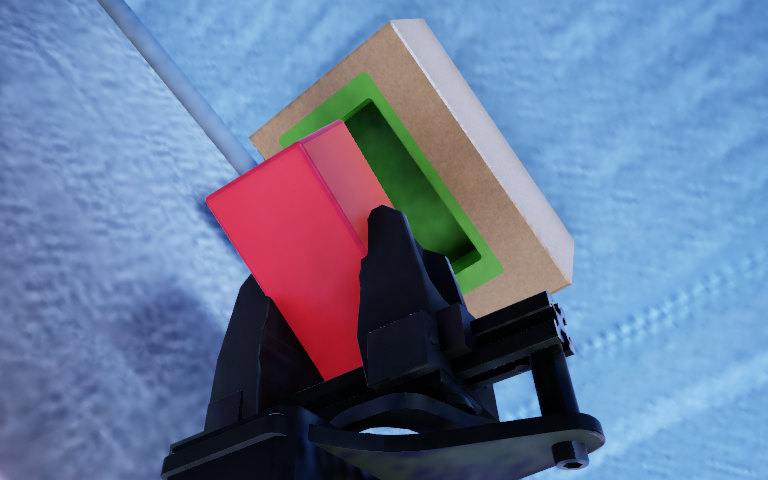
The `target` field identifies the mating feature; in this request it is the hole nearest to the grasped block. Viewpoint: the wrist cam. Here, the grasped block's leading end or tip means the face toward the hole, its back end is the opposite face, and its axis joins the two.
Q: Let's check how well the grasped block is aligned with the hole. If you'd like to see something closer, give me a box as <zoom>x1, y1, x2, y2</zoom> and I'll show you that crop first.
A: <zoom>220, 40, 580, 400</zoom>
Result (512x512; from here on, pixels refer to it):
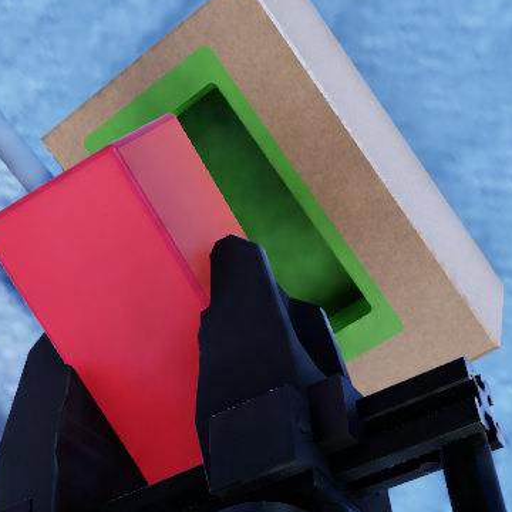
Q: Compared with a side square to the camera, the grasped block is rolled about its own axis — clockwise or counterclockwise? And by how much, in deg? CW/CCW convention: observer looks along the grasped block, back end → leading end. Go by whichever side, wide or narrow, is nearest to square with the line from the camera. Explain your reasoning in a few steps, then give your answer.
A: Across its leading end, its midline runs from (111, 147) to (269, 409)
Square to the camera, that would run from (77, 177) to (306, 385)
So it's rolled about 18° clockwise
=> 18° clockwise
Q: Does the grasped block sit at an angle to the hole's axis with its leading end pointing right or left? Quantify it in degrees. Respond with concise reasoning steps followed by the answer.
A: Leading end at (192, 282)
20 mm back along its center line: (157, 320)
If it were straight, that would be at (156, 318)
The difference has a component of 1.2 px right
At about 5.4 px/mm, that's 1.2 / 5.4 = 0.2 mm
Its back end leans asin(0.2 / 20) = 1° that way, so its leading end points left
=> 1° left
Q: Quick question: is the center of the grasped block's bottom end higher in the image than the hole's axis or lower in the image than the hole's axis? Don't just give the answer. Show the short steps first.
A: Leading end at (192, 282), hole at (240, 233)
Gap along the axis ≈ 29.7 mm
Pushed straight in, it lands at (235, 240)
Its miss has a component of 6.8 px down in the image
Scale that way ≈ 4.31 px/mm
Offset = 6.8 / 4.31 = 1.6 mm
=> Lower
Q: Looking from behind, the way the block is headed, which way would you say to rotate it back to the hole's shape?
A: Counterclockwise.
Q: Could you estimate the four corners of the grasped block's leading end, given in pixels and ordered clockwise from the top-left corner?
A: (52, 183), (173, 109), (333, 381), (209, 435)
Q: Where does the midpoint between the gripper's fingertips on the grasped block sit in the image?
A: (177, 314)
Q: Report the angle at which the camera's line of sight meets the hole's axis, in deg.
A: 22
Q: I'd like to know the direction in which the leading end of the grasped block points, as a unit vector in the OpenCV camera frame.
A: [0.27, -0.34, 0.90]
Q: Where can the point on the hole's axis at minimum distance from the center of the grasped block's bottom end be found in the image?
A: (199, 275)
